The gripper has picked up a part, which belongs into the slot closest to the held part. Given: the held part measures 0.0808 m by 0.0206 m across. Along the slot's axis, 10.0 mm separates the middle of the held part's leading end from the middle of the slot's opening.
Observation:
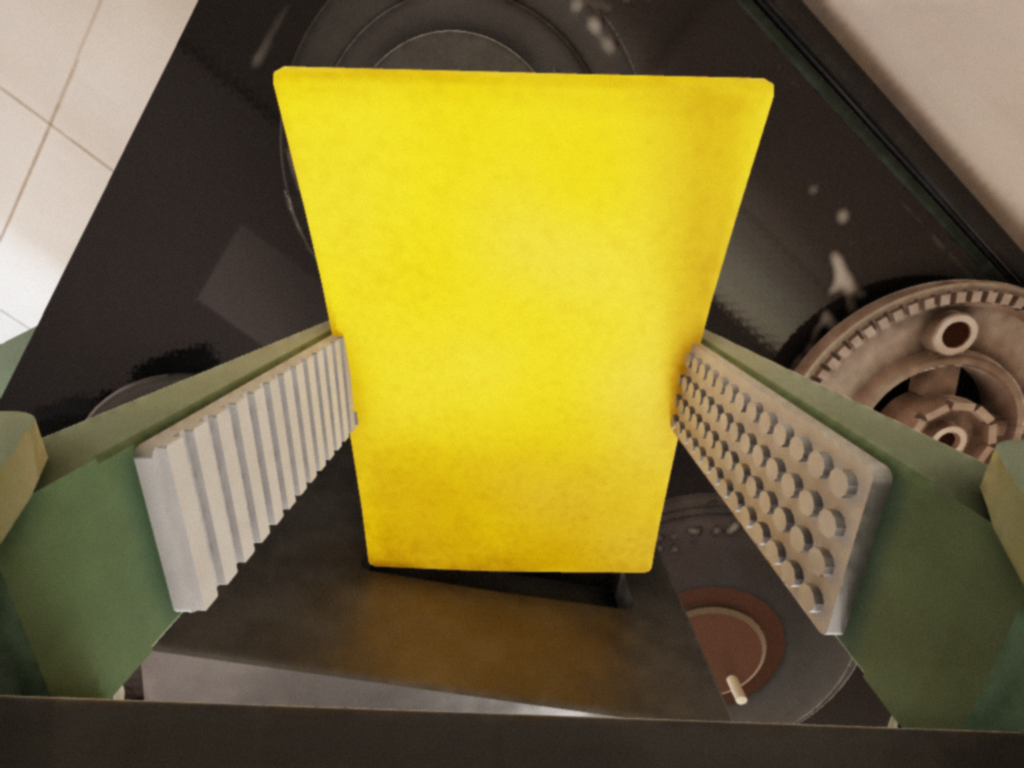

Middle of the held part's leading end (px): (510, 545)
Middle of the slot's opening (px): (500, 566)
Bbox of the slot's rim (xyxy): [357, 524, 636, 612]
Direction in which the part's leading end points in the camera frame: [-0.02, 0.86, 0.50]
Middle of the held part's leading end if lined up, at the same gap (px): (505, 539)
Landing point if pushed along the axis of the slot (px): (504, 572)
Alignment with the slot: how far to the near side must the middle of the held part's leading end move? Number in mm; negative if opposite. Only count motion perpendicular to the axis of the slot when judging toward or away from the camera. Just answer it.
-2.6
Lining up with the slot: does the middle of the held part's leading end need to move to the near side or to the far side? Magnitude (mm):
Far side, 2.6 mm
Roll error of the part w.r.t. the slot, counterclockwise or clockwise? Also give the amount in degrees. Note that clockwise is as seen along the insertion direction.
Counterclockwise, 1.3°
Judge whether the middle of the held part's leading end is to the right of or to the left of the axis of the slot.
Right
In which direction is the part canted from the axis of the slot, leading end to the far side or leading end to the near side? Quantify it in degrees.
Far side, 12.9°
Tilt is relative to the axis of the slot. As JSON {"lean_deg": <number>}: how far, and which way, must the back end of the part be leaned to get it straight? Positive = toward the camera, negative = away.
{"lean_deg": -12.9}
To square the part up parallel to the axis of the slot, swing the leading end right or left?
Left
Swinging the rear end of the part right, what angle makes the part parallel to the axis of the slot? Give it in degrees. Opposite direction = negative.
7.0
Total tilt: 14.6°
